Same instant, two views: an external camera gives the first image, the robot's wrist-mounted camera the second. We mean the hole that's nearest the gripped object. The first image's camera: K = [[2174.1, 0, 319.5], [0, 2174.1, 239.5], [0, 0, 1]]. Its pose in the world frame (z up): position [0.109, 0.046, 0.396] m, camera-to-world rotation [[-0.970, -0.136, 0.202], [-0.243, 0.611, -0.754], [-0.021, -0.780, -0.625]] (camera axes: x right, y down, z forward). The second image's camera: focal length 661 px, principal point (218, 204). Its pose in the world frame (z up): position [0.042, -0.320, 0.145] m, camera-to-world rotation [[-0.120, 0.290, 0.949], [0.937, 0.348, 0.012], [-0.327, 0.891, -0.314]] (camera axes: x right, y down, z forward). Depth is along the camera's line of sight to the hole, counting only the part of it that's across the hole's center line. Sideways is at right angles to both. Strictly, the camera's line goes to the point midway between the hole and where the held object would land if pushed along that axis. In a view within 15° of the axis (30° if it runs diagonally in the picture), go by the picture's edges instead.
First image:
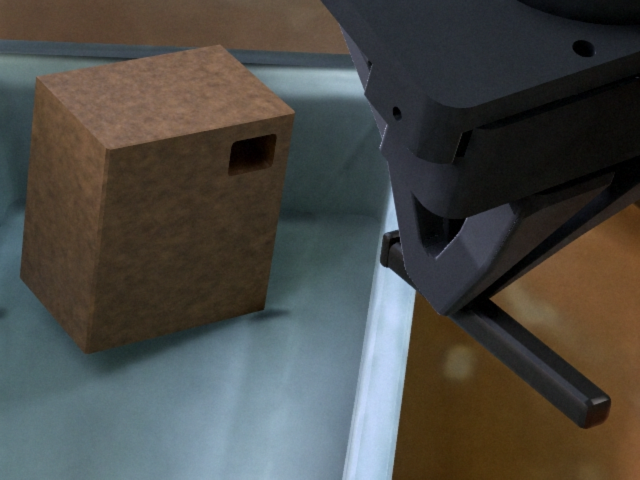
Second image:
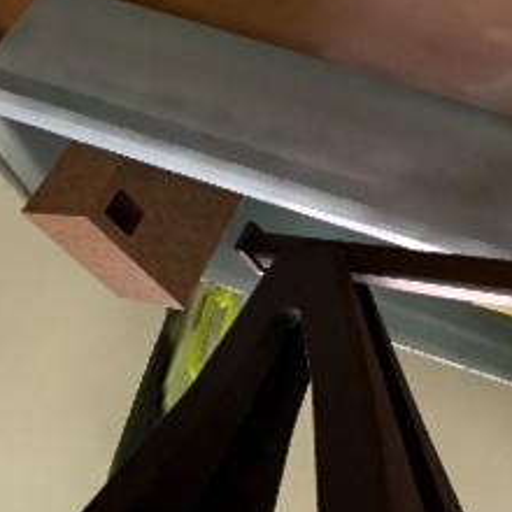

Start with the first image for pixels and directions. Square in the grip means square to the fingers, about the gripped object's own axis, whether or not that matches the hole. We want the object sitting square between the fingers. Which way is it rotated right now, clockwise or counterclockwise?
Right now it's rotated clockwise, by 6°.

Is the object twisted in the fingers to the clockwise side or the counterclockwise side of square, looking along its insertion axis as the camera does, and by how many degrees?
the clockwise side, 6 degrees

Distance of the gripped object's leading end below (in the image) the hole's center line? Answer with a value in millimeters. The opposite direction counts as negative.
-8.1

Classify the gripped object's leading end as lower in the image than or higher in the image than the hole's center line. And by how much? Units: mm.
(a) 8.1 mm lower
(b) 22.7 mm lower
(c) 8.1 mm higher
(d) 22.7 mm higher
c

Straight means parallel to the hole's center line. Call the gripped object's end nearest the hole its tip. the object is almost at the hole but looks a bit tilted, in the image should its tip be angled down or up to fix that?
its tip should be angled up.

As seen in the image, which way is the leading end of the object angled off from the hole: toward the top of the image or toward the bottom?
bottom
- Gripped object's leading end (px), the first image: (400, 242)
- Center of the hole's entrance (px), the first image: (252, 154)
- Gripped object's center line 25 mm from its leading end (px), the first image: (470, 300)
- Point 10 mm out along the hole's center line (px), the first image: (275, 176)
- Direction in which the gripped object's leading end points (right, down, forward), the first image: [-0.56, -0.48, 0.68]
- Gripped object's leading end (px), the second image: (251, 247)
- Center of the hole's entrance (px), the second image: (125, 212)
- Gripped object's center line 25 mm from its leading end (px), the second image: (342, 260)
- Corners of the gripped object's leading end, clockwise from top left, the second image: (246, 219), (270, 246), (255, 275), (230, 248)
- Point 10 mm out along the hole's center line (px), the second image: (147, 214)
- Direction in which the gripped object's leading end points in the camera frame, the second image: [-0.70, -0.06, 0.71]
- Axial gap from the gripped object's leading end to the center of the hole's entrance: 54.8 mm
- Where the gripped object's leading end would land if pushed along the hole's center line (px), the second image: (104, 233)
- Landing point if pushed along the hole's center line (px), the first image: (265, 119)

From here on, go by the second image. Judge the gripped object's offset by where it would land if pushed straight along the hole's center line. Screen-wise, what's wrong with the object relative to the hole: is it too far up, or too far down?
It's too far down on the screen.

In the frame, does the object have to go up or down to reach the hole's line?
It has to go up in the frame.
